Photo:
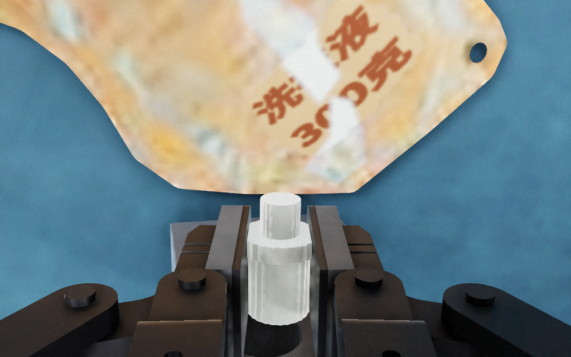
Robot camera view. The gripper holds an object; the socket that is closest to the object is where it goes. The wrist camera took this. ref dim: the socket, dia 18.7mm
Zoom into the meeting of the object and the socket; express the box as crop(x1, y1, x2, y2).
crop(100, 117, 340, 357)
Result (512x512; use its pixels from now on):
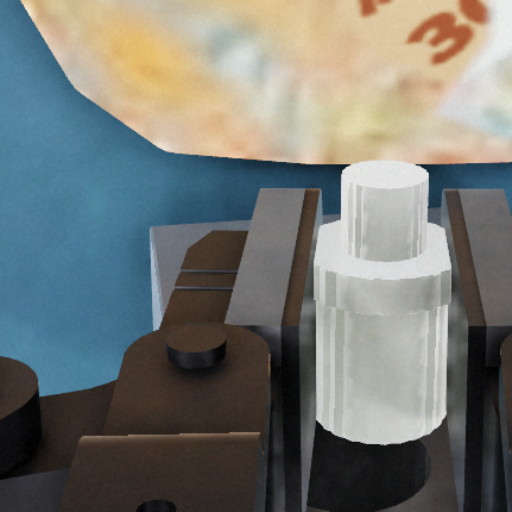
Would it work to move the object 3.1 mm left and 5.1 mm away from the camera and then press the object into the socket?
Not yet. Swing the object's rear end 5 degrees toward the camera, pivoting on its leading end. Then make that move, and guide it straight in.
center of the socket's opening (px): [350, 462]
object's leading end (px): [379, 413]
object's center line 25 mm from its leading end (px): [384, 200]
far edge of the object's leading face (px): [379, 382]
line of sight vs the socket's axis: 54 degrees
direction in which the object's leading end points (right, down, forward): [-0.03, 0.95, 0.30]
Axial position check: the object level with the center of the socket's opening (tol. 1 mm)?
no
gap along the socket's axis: 10.1 mm
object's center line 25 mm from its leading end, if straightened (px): [386, 208]
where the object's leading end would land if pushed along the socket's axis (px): [376, 489]
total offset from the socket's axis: 5.9 mm
